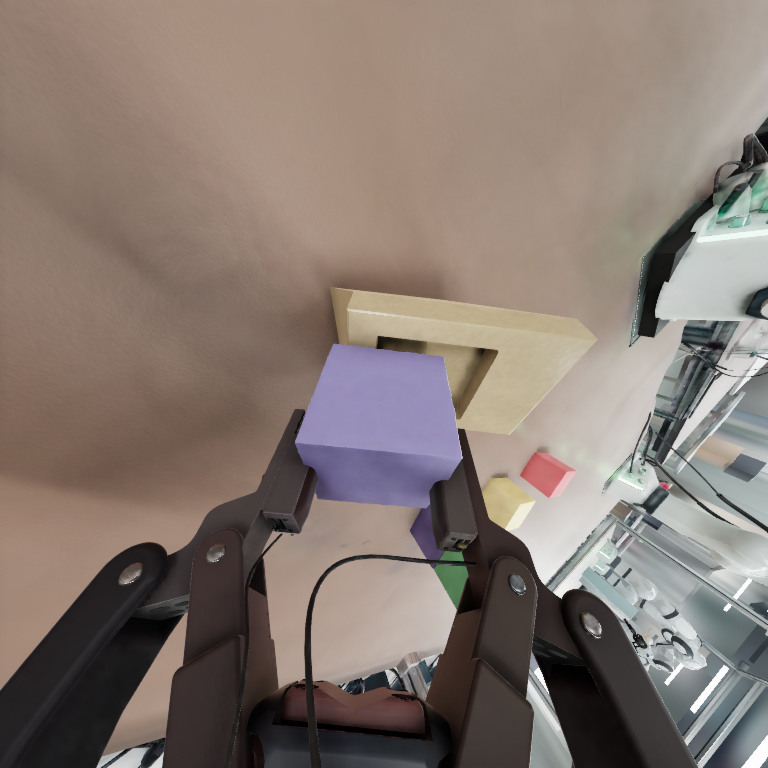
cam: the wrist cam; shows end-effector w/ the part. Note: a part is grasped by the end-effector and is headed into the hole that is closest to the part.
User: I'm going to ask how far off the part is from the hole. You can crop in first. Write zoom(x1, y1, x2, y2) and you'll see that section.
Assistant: zoom(200, 280, 570, 650)
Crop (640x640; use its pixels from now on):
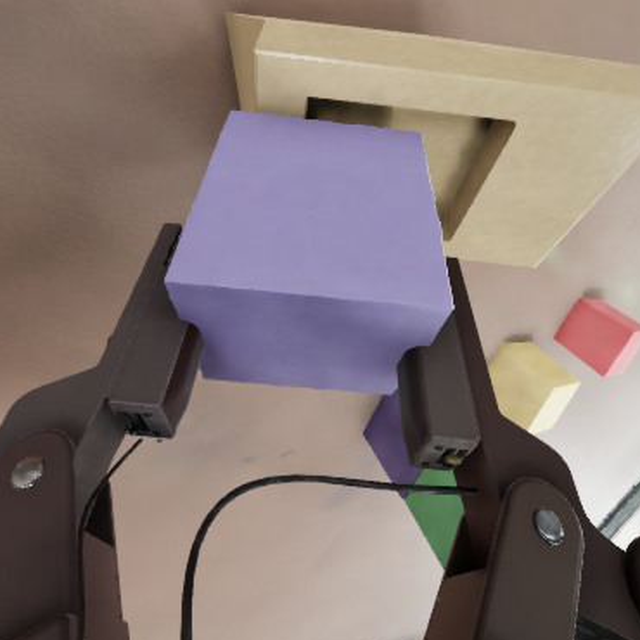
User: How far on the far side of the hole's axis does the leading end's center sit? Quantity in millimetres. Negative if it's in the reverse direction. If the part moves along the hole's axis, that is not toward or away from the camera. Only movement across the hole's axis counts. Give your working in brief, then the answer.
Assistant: Leading end at (318, 183), hole at (389, 180)
Gap along the axis ≈ 1.6 mm
Pushed straight in, it lands at (319, 180)
Its miss has a component of 0.2 px farther from the camera
Scale that way ≈ 1.95 px/mm
Offset = 0.2 / 1.95 = 0.1 mm
So: 0.1
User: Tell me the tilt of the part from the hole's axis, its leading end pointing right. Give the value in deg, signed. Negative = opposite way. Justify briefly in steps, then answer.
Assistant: Leading end at (318, 183)
50 mm back along its center line: (305, 317)
If it were straight, that would be at (305, 317)
The difference has a component of 0.4 px right
At about 3.7 px/mm, that's 0.4 / 3.7 = 0.1 mm
Its tail end leans asin(0.1 / 50) = 0° that way
So: 0
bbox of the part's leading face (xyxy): [229, 107, 424, 239]
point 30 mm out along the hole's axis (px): (395, 251)
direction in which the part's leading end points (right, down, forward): [0.07, -0.71, 0.70]
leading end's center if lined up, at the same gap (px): (390, 184)
